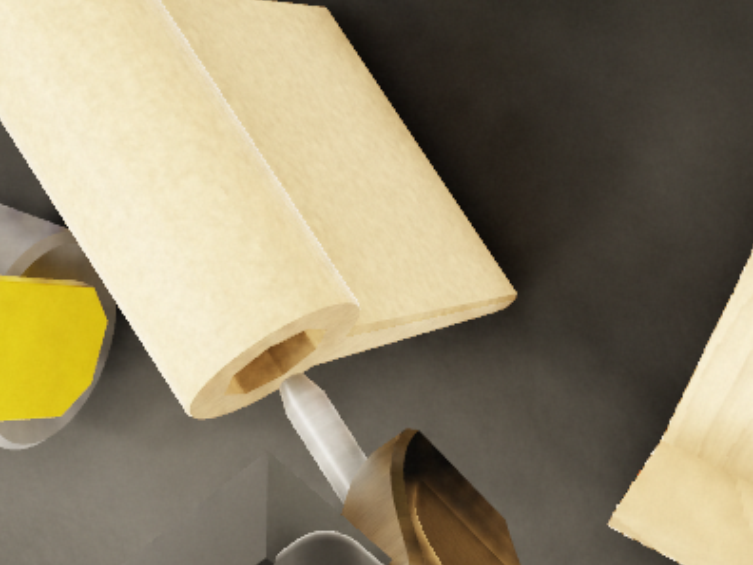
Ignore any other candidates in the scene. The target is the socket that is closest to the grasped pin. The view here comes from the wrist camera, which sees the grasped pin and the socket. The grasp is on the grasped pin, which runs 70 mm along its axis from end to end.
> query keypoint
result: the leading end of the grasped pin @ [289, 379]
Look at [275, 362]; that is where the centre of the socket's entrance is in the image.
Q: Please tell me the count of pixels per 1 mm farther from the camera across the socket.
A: 1.9

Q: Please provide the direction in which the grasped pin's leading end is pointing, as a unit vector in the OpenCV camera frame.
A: [-0.54, -0.84, 0.11]

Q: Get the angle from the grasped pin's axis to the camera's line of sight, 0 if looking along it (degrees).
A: 76°

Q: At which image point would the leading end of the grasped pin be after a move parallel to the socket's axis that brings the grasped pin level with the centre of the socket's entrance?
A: [280, 365]

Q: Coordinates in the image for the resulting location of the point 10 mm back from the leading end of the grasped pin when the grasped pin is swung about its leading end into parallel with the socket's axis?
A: [329, 440]

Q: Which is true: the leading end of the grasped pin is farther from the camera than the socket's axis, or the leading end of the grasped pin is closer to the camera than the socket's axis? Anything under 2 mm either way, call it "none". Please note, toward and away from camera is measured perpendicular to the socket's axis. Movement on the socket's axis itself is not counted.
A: farther

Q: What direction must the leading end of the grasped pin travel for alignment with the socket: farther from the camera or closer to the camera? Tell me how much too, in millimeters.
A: closer, 3 mm
